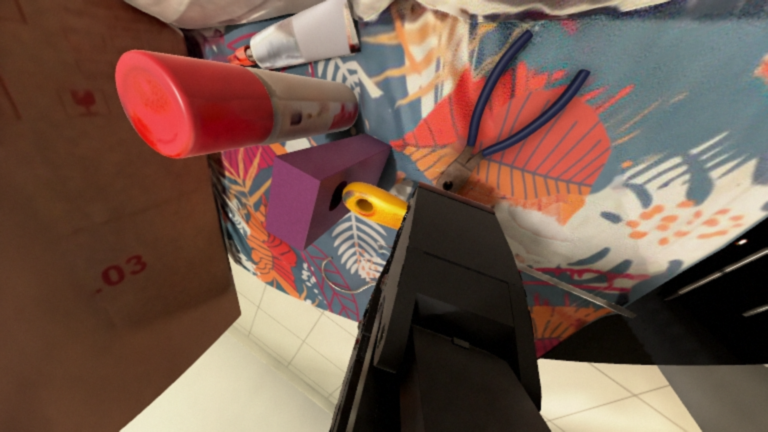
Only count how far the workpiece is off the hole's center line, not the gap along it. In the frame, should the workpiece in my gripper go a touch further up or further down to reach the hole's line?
down
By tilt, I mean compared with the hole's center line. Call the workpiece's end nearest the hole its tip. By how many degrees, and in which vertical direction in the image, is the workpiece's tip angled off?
5° down
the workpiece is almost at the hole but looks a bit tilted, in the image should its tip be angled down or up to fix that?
its tip should be angled up.
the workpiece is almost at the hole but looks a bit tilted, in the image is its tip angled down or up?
its tip is angled down.
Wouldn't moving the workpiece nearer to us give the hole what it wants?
No
